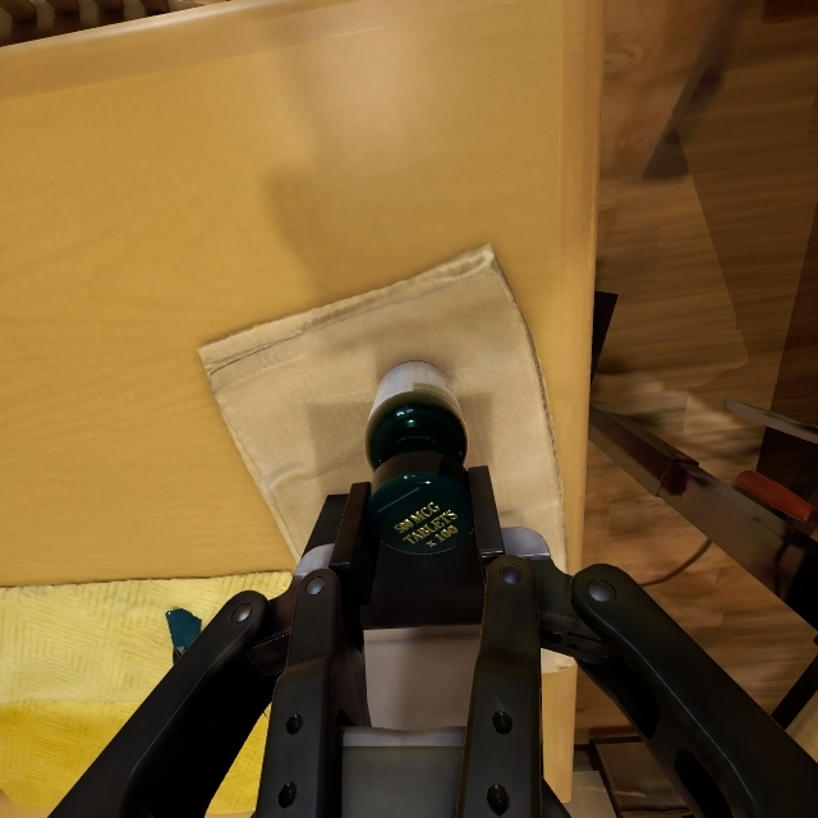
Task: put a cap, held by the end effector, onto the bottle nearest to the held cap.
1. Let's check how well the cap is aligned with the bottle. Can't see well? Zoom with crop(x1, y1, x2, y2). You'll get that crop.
crop(340, 380, 530, 570)
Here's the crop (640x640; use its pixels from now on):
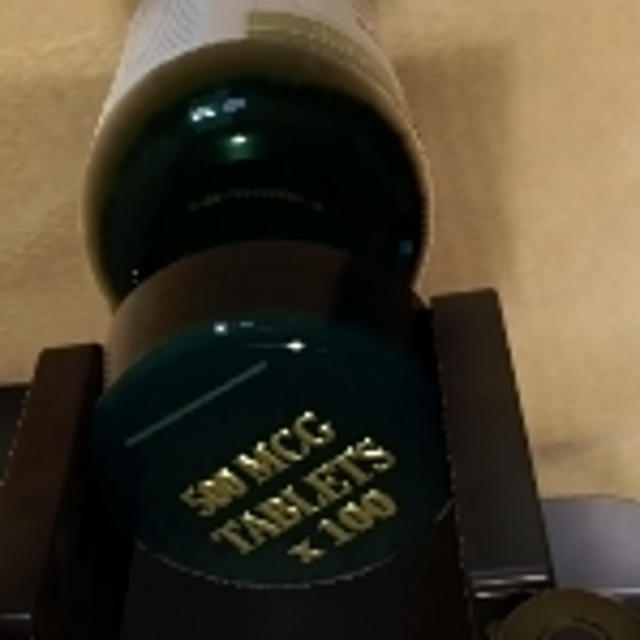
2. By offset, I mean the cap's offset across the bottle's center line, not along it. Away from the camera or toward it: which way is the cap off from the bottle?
away
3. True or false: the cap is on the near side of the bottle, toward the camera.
False
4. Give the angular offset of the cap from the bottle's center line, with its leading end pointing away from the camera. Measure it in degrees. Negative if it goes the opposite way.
-11
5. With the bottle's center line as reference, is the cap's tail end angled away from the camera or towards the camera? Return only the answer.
Away
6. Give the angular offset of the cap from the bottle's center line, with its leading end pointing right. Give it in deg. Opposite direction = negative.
+1
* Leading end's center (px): [273, 374]
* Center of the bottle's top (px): [256, 312]
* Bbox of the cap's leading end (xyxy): [99, 236, 448, 493]
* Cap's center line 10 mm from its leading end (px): [274, 442]
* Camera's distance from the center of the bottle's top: 14.0 cm
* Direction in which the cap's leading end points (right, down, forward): [0.02, -0.51, 0.86]
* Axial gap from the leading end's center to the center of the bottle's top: 8.0 mm
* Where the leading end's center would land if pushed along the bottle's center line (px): [272, 337]
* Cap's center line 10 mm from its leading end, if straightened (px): [274, 427]
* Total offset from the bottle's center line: 4.0 mm
